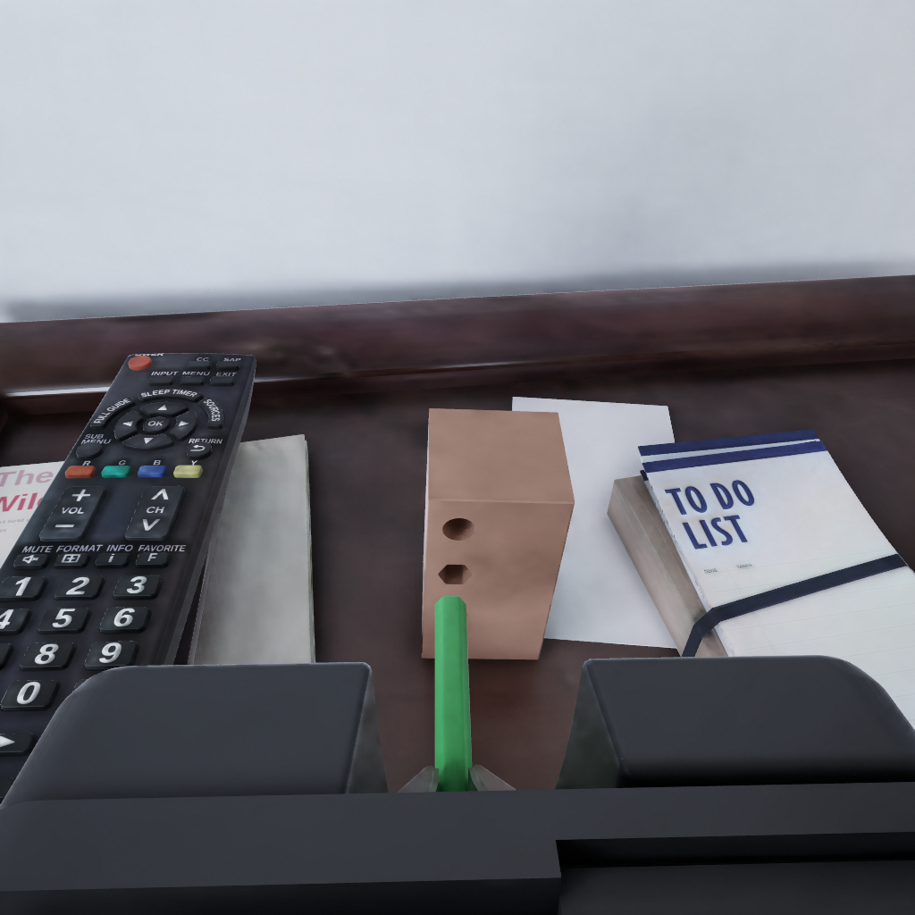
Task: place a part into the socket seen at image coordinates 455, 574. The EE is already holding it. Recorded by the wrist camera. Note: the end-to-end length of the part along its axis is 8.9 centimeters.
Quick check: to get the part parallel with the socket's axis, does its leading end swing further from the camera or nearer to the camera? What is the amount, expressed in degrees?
1° further

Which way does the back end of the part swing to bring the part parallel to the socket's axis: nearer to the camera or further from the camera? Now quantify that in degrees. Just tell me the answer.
1° nearer

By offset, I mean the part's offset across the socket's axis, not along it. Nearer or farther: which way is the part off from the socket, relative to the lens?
Nearer

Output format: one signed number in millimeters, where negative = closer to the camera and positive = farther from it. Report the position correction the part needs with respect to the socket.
15.0

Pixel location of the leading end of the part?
(450, 603)

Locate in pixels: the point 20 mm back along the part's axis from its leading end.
(451, 675)

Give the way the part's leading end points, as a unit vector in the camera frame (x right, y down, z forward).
[-0.02, -0.69, 0.72]

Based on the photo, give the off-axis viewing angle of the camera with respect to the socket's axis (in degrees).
51

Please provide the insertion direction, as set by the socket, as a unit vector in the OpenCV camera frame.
[-0.02, -0.67, 0.74]

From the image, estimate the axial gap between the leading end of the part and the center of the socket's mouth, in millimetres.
21.1

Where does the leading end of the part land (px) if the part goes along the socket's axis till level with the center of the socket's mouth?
(449, 539)
